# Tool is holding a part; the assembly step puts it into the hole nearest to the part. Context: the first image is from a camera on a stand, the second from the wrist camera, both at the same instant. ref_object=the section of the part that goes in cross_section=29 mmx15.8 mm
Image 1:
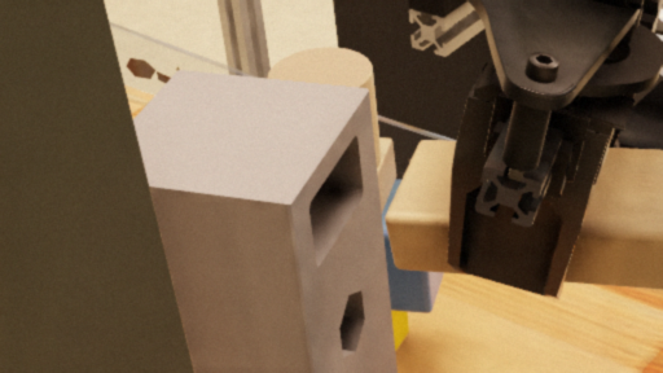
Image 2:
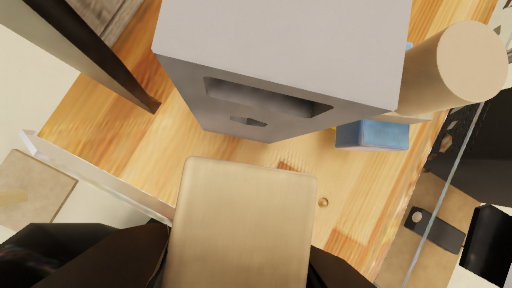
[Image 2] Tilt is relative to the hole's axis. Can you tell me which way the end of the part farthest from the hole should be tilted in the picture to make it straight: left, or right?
Left

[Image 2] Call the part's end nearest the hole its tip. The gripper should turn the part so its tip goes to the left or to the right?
So the tip goes to the right.

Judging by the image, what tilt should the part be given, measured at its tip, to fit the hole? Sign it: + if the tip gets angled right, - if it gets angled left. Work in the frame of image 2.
2°

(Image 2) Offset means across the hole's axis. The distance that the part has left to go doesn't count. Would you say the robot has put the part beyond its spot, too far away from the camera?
No

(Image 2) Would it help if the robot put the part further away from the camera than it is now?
Yes

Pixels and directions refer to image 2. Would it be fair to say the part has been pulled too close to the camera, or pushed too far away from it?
pulled

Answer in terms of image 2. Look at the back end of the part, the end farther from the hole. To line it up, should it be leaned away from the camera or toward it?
Away

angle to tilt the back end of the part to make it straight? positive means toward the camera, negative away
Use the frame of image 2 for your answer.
-3°
